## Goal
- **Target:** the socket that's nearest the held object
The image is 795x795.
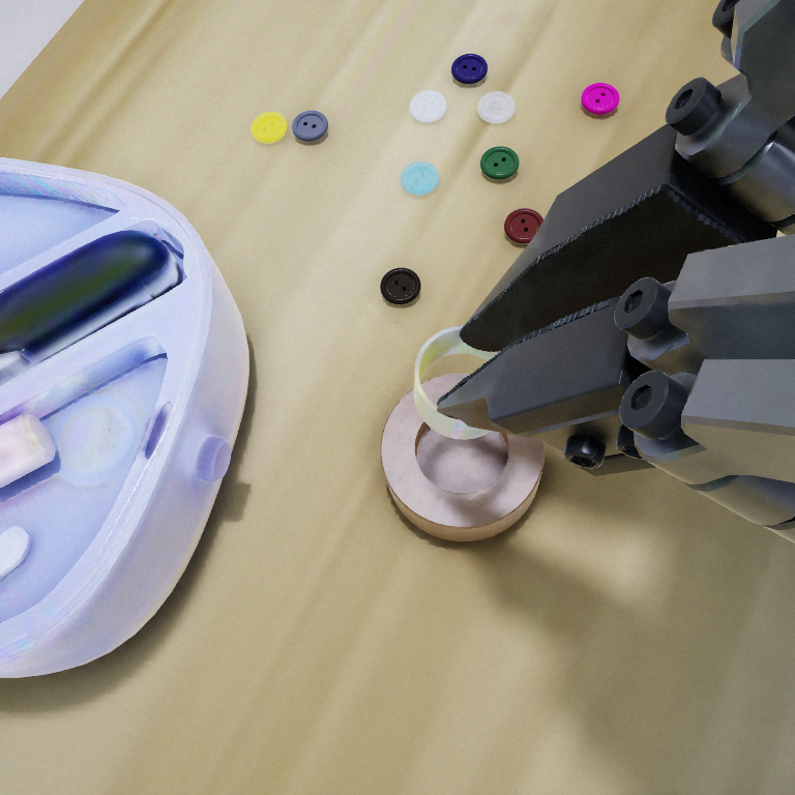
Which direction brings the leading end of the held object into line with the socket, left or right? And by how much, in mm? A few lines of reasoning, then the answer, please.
Lower end at (462, 393), socket at (461, 446)
Gap along the axis ≈ 28.9 mm
Pushed straight in, it lands at (464, 440)
Its miss has a component of 3.1 px right
Scale that way ≈ 4.25 px/mm
Offset = 3.1 / 4.25 = 0.7 mm
Final answer: Left, 0.7 mm

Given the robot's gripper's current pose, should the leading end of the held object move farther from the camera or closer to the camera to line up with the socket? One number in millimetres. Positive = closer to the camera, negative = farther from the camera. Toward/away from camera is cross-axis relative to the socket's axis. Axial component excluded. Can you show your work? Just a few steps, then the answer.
Lower end at (462, 393), socket at (461, 446)
Gap along the axis ≈ 28.9 mm
Pushed straight in, it lands at (464, 440)
Its miss has a component of 6.4 px farther from the camera
Scale that way ≈ 4.01 px/mm
Offset = 6.4 / 4.01 = 1.6 mm
Final answer: 1.6

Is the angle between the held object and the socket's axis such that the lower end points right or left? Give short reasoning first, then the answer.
Lower end at (462, 393)
10 mm back along its center line: (465, 373)
If it were straight, that would be at (461, 373)
The difference has a component of 4.4 px right
At about 5.28 px/mm, that's 4.4 / 5.28 = 0.8 mm
Its top leans asin(0.8 / 10) = 5° that way, so its lower end points left
Final answer: Left

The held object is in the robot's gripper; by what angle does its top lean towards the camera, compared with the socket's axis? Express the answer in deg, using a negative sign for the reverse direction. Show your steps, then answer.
Lower end at (462, 393)
10 mm back along its center line: (465, 373)
If it were straight, that would be at (461, 373)
The difference has a component of 0.3 px closer to the camera
At about 4.81 px/mm, that's 0.3 / 4.81 = 0.1 mm
Its top leans asin(0.1 / 10) = 1° that way, so its lower end points farther from the camera
Final answer: 1
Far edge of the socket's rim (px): (459, 403)
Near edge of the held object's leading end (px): (464, 439)
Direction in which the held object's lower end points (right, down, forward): [0.01, 0.38, 0.93]
